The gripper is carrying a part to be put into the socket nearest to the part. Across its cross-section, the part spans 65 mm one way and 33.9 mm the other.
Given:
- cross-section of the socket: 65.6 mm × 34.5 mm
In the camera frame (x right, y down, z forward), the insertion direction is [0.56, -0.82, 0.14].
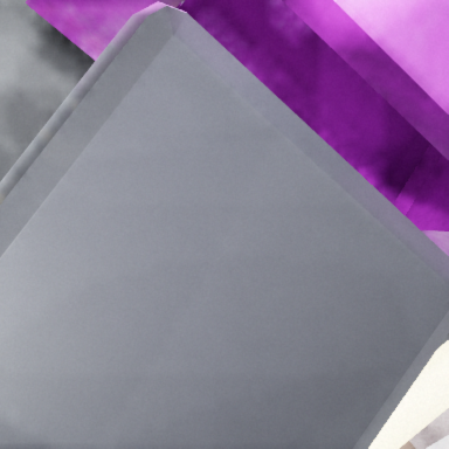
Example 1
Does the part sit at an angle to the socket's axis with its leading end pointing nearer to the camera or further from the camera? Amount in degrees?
nearer, 4°
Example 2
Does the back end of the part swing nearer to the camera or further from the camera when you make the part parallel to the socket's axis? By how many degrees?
nearer, 4°
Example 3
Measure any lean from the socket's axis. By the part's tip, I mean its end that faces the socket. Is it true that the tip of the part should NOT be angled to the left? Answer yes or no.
no
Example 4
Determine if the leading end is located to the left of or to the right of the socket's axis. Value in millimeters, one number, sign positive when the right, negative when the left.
-2.7
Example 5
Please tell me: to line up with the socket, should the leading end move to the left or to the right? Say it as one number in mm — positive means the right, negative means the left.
2.7
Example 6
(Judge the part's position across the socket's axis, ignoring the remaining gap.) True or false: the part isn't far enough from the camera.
True
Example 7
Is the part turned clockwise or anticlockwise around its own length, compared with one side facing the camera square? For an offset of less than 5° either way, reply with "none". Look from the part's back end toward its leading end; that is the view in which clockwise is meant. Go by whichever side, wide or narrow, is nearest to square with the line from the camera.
clockwise
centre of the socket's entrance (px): [325, 124]
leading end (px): [290, 150]
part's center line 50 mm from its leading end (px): [102, 403]
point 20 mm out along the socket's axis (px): [265, 216]
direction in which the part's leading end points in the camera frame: [0.60, -0.80, 0.07]
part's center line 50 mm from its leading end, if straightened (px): [113, 417]
